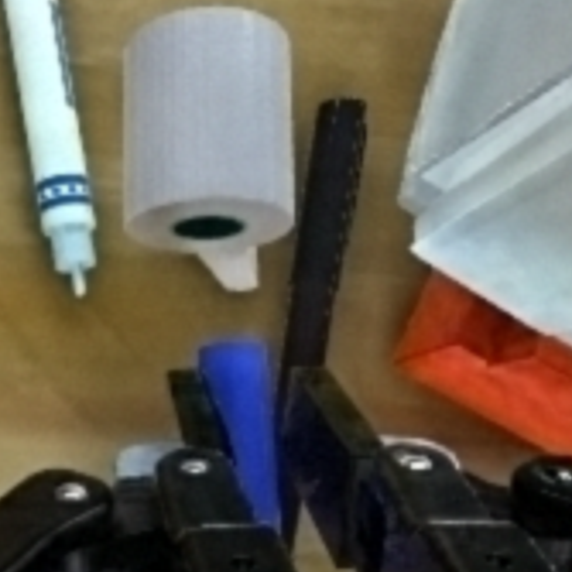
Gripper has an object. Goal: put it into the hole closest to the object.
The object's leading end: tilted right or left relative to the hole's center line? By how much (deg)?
left, 3.2 deg

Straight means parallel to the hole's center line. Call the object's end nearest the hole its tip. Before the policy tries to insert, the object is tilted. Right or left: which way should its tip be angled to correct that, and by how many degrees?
Right, 3.2 degrees

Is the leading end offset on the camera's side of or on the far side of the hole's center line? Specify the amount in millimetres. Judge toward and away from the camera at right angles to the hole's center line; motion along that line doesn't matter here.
Hard to tell from this view: probably between 12.0 mm to the camera's side and 1.0 mm to the camera's side. A closer look or another angle would help.

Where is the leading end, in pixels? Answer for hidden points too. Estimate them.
(230, 347)

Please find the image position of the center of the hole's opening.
(208, 228)

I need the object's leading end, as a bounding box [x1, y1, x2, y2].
[196, 340, 265, 354]

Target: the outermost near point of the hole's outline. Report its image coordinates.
(207, 216)

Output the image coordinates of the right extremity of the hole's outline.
(243, 226)

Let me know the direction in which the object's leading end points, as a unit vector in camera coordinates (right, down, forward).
[-0.04, -0.98, 0.20]

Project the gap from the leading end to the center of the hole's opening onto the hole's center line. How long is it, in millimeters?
27.5 mm

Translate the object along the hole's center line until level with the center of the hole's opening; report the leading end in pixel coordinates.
(228, 217)
